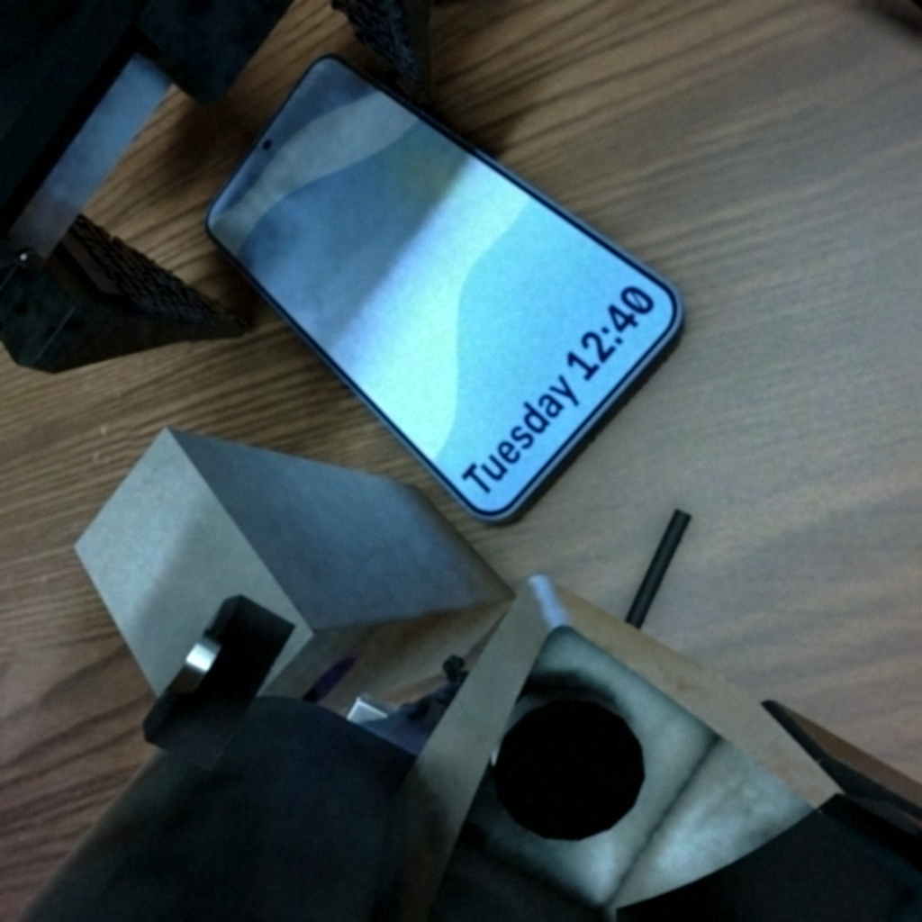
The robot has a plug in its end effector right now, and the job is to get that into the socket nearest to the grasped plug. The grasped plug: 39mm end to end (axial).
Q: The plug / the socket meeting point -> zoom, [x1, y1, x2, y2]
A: [270, 630, 390, 750]
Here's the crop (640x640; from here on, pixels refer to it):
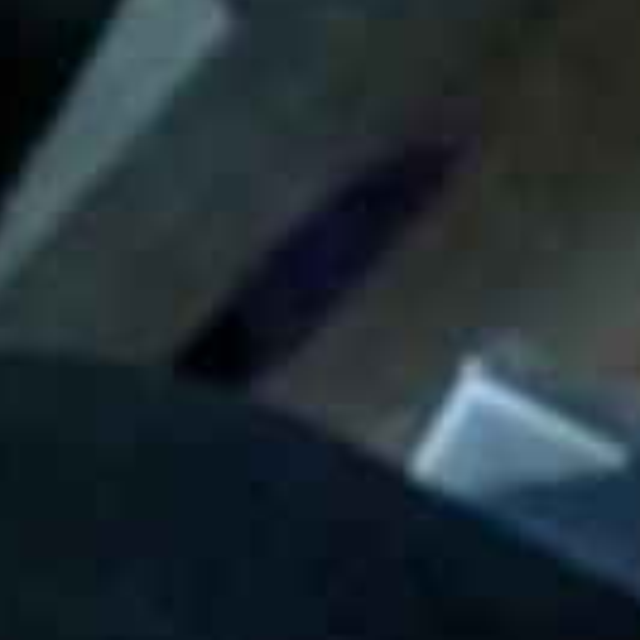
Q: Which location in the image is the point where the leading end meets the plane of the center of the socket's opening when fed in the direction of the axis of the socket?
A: (308, 282)
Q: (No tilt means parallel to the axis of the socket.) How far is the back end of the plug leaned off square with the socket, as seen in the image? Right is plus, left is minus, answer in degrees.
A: 26°
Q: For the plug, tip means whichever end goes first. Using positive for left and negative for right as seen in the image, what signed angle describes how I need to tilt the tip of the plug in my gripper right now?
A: -26°
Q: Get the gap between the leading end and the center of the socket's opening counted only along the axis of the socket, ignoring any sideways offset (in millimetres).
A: 6.0
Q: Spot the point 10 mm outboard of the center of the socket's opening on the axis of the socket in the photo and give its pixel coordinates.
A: (484, 556)
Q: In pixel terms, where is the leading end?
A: (417, 439)
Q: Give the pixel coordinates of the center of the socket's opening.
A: (297, 287)
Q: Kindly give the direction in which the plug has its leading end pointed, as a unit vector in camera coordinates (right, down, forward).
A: [-0.86, -0.49, -0.13]
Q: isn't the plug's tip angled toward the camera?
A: yes
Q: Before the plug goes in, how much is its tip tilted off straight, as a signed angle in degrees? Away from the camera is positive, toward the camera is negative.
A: -23°
